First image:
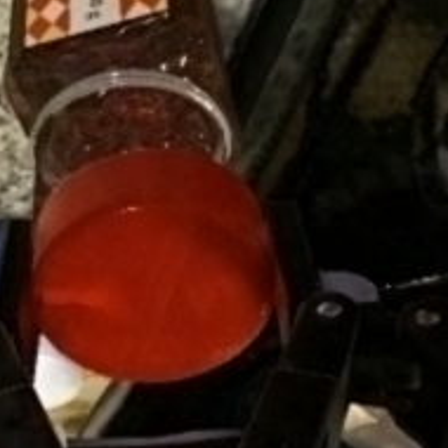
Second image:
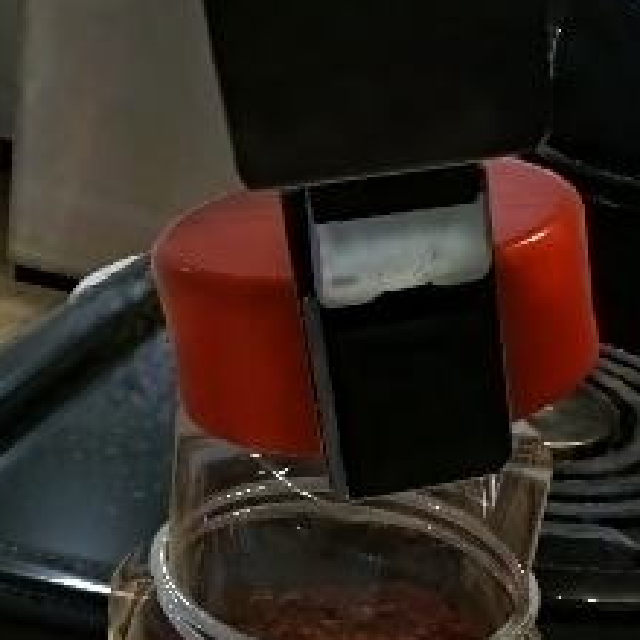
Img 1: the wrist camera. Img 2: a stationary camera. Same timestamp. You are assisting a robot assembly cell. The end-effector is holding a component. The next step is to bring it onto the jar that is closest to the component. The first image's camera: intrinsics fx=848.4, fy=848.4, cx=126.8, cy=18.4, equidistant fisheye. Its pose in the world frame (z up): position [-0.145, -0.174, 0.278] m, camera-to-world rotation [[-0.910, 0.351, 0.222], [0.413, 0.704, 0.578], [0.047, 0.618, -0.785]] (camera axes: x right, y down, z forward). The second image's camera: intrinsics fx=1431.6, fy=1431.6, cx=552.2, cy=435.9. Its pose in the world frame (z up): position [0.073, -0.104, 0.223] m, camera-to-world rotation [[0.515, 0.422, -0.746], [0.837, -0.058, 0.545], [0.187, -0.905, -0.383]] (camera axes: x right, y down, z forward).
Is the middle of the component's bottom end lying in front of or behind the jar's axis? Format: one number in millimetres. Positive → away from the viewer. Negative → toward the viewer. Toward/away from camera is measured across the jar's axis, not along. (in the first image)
2.1
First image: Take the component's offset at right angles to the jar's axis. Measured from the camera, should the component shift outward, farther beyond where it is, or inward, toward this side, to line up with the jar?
Inward
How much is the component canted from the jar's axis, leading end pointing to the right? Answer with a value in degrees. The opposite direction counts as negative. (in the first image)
1
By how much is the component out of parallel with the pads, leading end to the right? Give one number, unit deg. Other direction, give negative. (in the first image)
-1
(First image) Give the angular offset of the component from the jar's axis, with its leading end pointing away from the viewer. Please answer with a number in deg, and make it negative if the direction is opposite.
16
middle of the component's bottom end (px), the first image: [150, 244]
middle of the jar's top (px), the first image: [134, 213]
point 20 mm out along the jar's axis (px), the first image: [138, 279]
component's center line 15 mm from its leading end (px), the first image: [152, 283]
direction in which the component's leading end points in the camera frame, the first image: [-0.02, -0.37, 0.93]
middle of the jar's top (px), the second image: [369, 431]
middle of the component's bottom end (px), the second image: [391, 367]
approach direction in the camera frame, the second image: [-0.19, 0.90, 0.38]
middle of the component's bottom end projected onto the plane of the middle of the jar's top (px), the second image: [382, 422]
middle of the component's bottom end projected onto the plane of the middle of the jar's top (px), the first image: [148, 218]
